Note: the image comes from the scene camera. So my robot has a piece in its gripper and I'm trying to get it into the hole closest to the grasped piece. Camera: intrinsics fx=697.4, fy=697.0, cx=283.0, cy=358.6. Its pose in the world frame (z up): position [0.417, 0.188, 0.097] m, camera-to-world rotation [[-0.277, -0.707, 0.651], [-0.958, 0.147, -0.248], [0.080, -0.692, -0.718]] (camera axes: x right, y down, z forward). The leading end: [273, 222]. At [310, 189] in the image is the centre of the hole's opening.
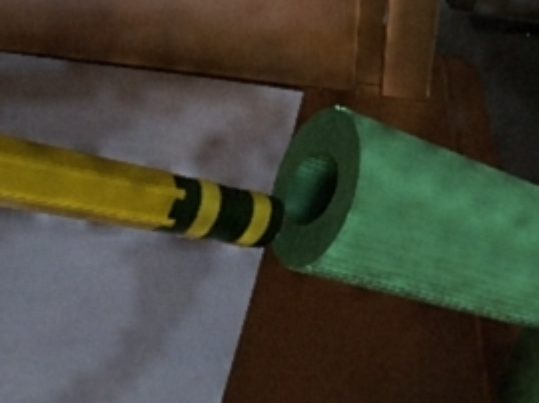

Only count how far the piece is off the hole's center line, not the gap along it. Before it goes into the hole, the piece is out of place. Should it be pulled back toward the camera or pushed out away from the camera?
Pulled back
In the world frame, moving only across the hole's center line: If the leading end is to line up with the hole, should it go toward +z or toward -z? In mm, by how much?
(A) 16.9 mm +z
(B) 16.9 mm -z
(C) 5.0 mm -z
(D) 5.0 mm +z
D
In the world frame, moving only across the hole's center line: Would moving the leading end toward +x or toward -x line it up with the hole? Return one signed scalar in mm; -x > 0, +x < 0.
0.1
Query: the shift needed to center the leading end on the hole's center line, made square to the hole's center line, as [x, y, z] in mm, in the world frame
[-0.1, -2.2, 5.0]
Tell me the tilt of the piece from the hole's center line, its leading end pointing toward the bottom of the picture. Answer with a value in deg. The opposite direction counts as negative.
-4
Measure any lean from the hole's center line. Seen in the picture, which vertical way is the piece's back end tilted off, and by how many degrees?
Down, 4°
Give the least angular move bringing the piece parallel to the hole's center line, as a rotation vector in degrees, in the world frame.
[0, 3, -7]
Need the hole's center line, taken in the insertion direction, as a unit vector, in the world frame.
[0.00, -0.92, -0.40]
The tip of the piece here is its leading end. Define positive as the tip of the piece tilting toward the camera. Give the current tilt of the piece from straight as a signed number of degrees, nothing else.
-7
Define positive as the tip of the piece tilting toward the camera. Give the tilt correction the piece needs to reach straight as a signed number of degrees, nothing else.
7
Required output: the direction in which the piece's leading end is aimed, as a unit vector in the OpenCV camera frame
[0.80, 0.04, 0.60]
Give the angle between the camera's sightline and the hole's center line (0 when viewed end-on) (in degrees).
60
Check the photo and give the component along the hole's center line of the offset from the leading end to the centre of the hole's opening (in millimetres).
2.1
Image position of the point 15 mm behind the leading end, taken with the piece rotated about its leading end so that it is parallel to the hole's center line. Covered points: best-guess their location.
[152, 188]
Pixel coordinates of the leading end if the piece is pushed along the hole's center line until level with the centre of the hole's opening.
[288, 226]
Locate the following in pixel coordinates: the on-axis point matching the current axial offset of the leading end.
[294, 184]
